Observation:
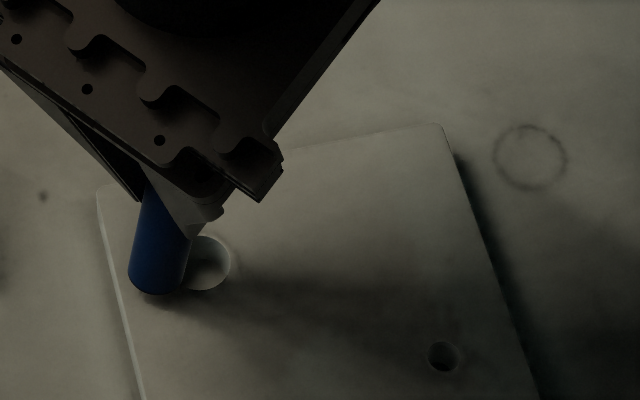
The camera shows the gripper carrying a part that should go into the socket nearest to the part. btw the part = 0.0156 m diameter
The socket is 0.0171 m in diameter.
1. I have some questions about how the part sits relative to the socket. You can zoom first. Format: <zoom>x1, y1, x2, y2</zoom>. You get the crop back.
<zoom>20, 140, 250, 370</zoom>
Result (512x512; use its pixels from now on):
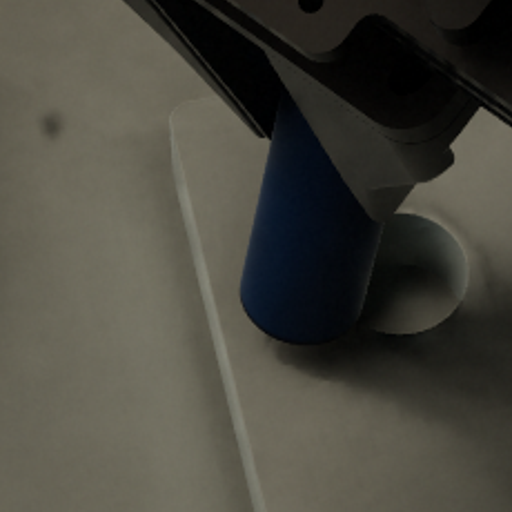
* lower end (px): [300, 296]
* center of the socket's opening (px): [399, 272]
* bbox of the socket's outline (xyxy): [331, 213, 467, 332]
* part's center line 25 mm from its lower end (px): [329, 176]
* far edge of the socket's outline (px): [400, 212]
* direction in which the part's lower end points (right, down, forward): [-0.21, 0.61, 0.76]
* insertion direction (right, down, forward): [-0.08, 0.50, 0.86]
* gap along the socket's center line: 3.4 mm
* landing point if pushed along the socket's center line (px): [300, 309]
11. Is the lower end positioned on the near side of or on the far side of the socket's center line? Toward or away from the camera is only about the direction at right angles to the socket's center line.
near side
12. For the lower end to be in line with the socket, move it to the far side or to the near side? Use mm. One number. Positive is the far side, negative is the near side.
5.5
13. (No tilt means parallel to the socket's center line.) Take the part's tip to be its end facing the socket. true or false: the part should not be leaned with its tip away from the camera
false
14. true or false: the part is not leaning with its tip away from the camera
true
